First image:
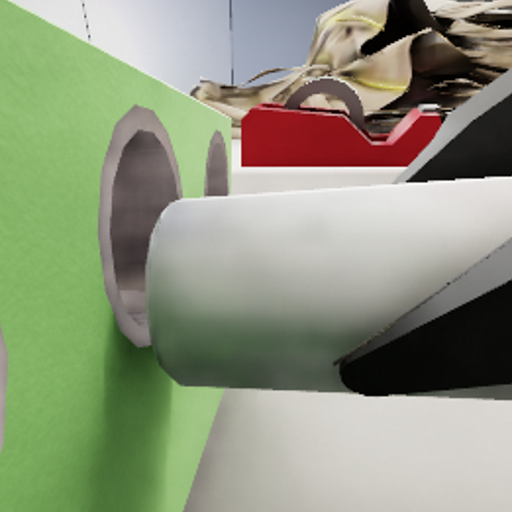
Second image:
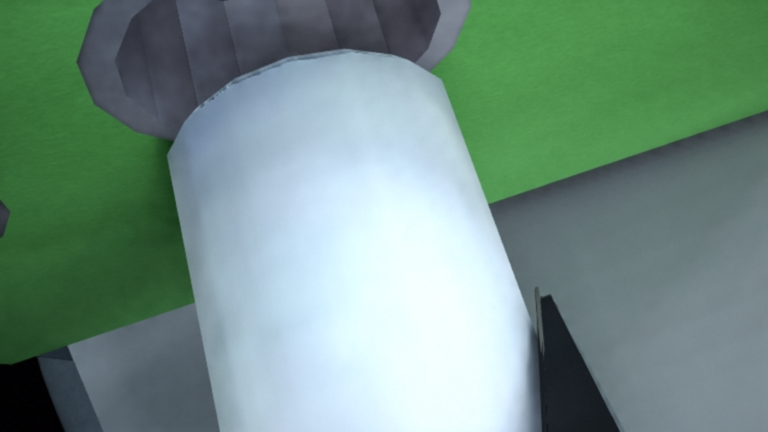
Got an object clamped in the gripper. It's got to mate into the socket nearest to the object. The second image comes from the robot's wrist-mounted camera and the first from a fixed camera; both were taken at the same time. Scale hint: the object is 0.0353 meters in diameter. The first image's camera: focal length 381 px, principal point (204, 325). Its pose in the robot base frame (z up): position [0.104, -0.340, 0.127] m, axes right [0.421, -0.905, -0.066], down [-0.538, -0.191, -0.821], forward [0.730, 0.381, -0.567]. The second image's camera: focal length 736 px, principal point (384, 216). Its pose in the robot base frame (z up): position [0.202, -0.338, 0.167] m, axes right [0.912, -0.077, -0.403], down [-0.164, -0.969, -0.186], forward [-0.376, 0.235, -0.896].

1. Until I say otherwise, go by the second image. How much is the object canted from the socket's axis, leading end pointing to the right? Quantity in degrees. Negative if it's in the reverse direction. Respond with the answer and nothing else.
-1
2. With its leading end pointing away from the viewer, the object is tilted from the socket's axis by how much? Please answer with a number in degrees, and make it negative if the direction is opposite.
4
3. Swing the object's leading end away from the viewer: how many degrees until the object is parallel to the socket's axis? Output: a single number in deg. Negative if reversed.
-4
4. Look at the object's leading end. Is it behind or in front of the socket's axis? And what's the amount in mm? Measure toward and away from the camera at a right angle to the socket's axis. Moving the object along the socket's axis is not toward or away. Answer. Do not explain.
Behind, 11 mm
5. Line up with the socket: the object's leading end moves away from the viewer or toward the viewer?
Toward
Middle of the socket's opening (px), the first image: (153, 235)
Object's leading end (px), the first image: (174, 294)
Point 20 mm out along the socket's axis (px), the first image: (256, 237)
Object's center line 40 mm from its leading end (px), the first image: (391, 291)
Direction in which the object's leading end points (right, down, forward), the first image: [-0.97, -0.01, 0.22]
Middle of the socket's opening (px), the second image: (285, 54)
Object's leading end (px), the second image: (309, 128)
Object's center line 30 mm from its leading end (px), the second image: (373, 355)
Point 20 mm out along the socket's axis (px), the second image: (328, 214)
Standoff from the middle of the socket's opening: 4 mm
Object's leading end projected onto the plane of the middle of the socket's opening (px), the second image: (301, 99)
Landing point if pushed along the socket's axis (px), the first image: (154, 293)
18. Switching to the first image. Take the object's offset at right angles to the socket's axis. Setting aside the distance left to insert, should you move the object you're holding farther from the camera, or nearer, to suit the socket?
Nearer
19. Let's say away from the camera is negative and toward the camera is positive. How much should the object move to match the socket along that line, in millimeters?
+1 mm
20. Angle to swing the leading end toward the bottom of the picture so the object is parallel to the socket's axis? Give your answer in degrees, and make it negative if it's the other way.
-4
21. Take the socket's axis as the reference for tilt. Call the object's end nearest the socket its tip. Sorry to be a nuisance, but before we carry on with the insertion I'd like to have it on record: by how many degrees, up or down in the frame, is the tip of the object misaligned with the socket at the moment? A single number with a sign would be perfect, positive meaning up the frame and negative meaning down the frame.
-4°
